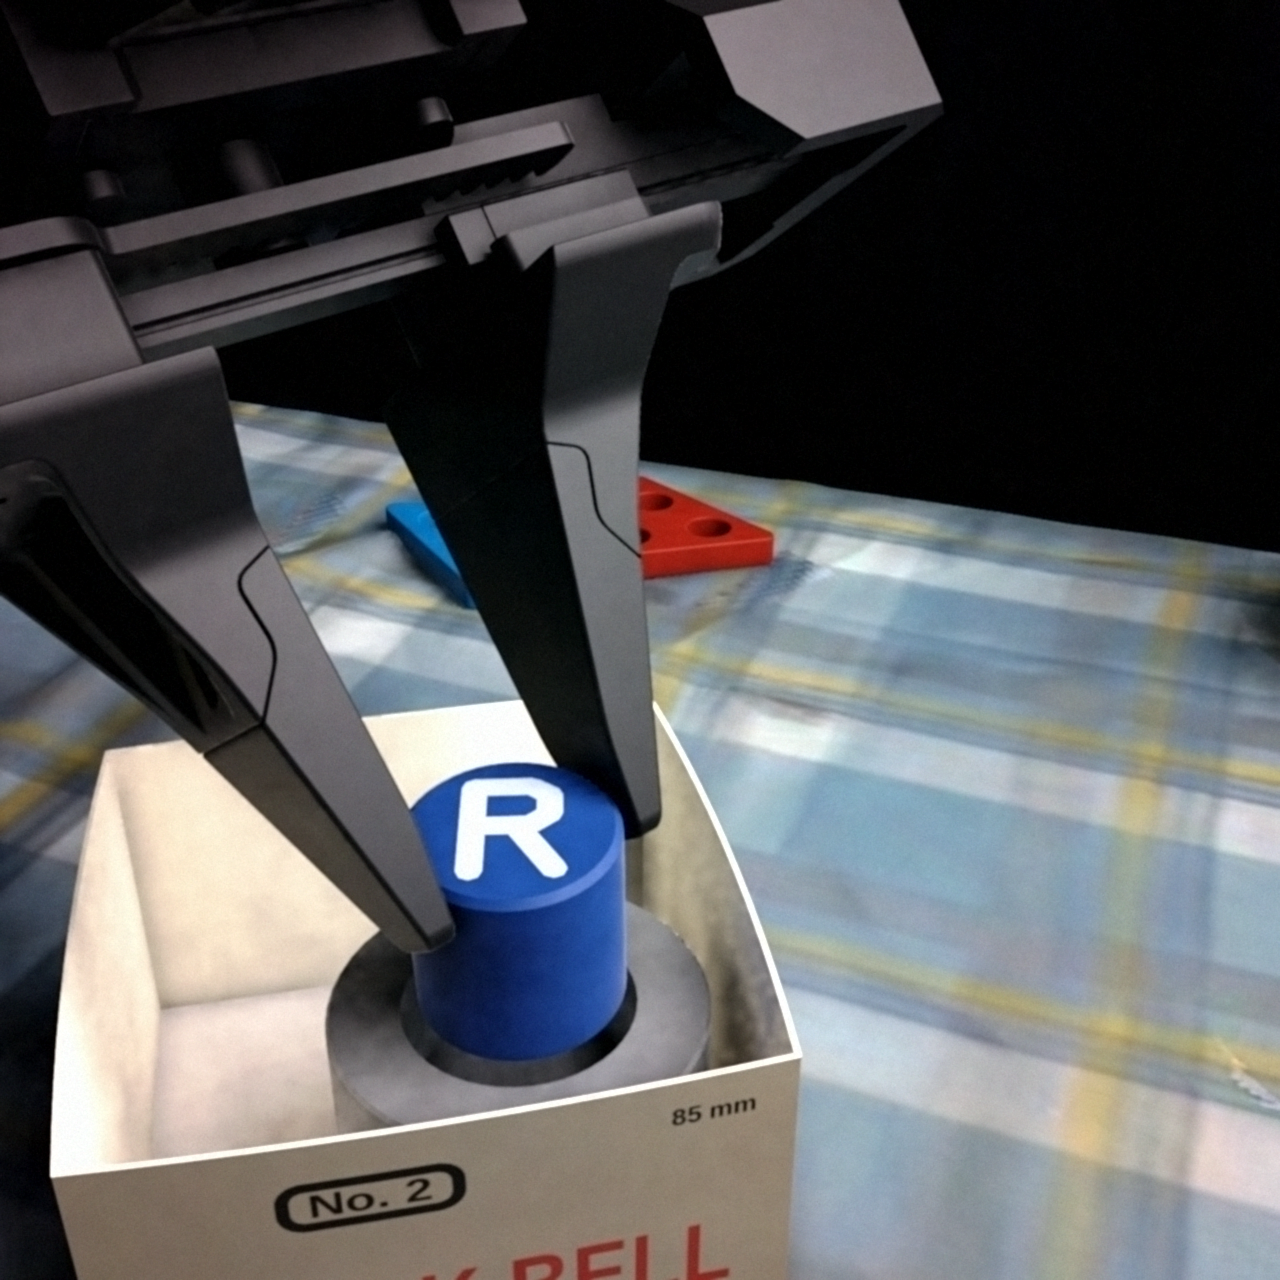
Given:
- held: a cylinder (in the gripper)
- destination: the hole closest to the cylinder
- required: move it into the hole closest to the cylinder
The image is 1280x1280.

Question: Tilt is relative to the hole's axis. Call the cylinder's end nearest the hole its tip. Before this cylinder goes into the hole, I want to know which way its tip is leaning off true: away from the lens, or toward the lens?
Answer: Away from the lens
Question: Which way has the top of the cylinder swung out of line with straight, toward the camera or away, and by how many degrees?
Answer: Toward the camera, 4.9°
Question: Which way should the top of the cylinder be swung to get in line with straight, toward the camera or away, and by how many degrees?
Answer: Away from the camera, 4.9°
